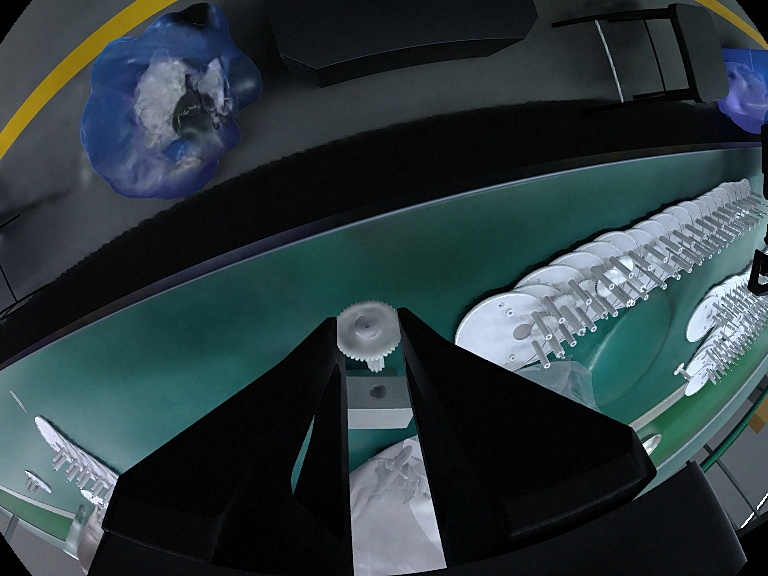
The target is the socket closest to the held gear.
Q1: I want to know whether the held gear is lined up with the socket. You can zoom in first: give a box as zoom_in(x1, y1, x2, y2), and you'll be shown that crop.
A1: zoom_in(310, 320, 440, 450)
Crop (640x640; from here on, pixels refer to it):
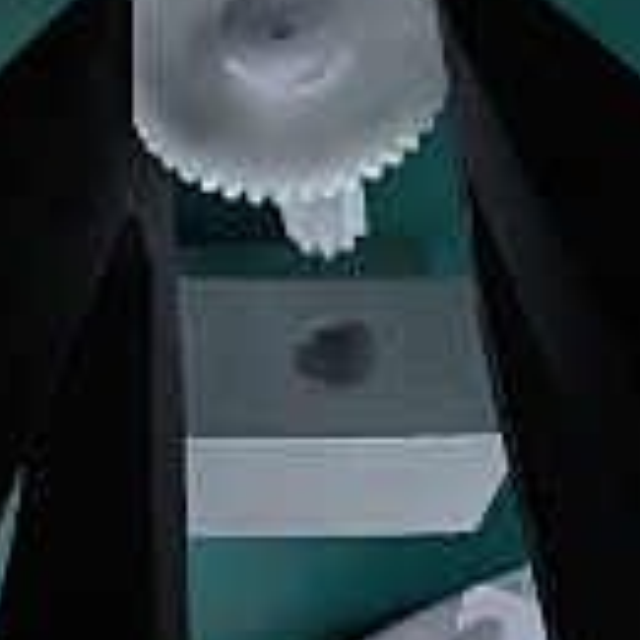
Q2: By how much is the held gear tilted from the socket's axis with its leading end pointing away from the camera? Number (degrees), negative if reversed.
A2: 5
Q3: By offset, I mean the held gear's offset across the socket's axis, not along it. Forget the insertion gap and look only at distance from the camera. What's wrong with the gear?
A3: Too close to the camera.
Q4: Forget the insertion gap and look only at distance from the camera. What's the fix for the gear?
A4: Move it away from the camera.
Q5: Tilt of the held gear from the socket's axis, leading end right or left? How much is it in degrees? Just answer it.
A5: right, 9 degrees
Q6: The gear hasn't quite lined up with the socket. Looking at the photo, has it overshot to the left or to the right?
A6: It has overshot to the left.
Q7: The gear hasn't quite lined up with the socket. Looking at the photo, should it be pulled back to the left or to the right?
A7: It should be pulled back to the right.
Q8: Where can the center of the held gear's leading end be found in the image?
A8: (327, 222)
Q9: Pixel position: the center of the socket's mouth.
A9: (335, 351)
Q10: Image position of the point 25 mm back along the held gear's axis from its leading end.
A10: (286, 46)
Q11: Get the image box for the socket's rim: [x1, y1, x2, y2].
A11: [292, 313, 377, 390]
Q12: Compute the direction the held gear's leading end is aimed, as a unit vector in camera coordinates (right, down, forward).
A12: [0.08, 0.63, 0.77]
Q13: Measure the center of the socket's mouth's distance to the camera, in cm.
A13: 14.9 cm
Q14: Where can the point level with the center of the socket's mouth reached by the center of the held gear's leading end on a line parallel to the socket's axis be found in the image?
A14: (300, 395)
